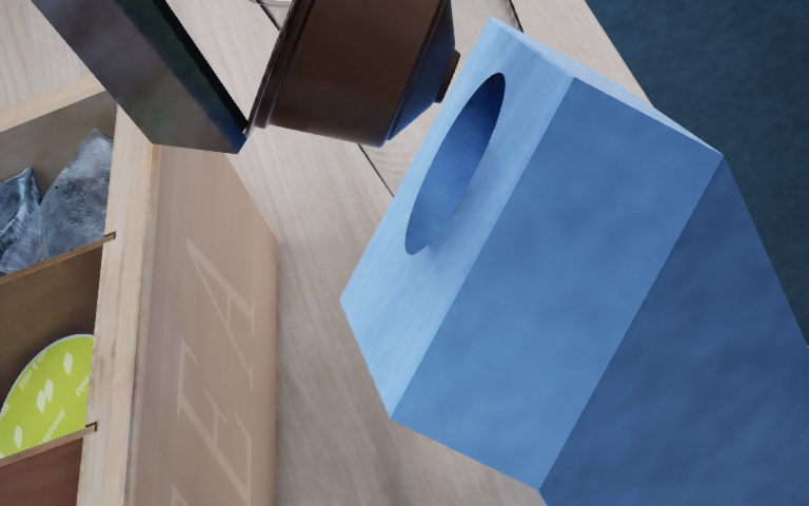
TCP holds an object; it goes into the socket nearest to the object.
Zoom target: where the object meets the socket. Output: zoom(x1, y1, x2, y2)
zoom(150, 0, 650, 500)
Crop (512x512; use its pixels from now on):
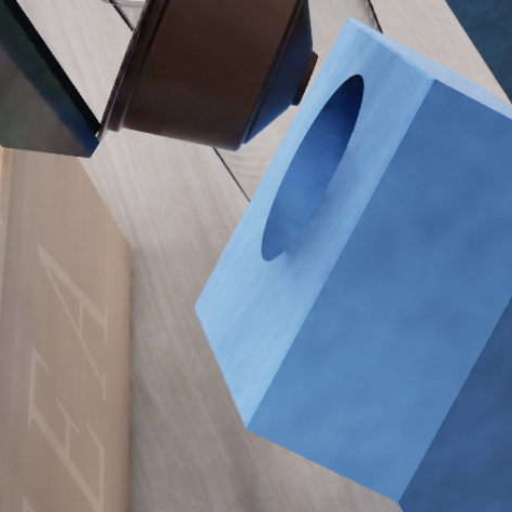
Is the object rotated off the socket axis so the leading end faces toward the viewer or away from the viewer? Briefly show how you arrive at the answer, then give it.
If it were straight, the object would be seen about 79° from end-on
It's seen about 88° from end-on
Its tail end leans 88 - 79 = 9° away from the viewer, so its leading end points toward the viewer
Answer: toward
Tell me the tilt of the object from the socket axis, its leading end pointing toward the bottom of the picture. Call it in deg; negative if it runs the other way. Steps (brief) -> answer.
Leading end at (308, 80)
30 mm back along its center line: (170, 24)
If it were straight, that would be at (177, 12)
The difference has a component of 13.7 px toward the bottom of the picture
At about 5.0 px/mm, that's 13.7 / 5.0 = 2.7 mm
Its tail end leans asin(2.7 / 30) = 5° that way, so its leading end points toward the top of the picture
Answer: -5
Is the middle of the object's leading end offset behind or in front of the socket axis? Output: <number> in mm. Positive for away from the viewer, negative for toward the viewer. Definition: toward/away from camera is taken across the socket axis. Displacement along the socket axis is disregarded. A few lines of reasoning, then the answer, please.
Leading end at (308, 80), socket at (311, 167)
Gap along the axis ≈ 14.5 mm
Pushed straight in, it lands at (370, 113)
Its miss has a component of 27.5 px toward the viewer
Scale that way ≈ 1.04 px/mm
Offset = 27.5 / 1.04 = 26.4 mm
Answer: -26.4
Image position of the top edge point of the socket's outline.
(359, 74)
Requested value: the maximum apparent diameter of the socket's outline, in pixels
209
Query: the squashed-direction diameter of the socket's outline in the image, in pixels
44
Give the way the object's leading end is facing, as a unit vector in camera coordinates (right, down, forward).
[0.93, 0.37, 0.04]
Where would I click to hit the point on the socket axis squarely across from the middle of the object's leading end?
(252, 137)
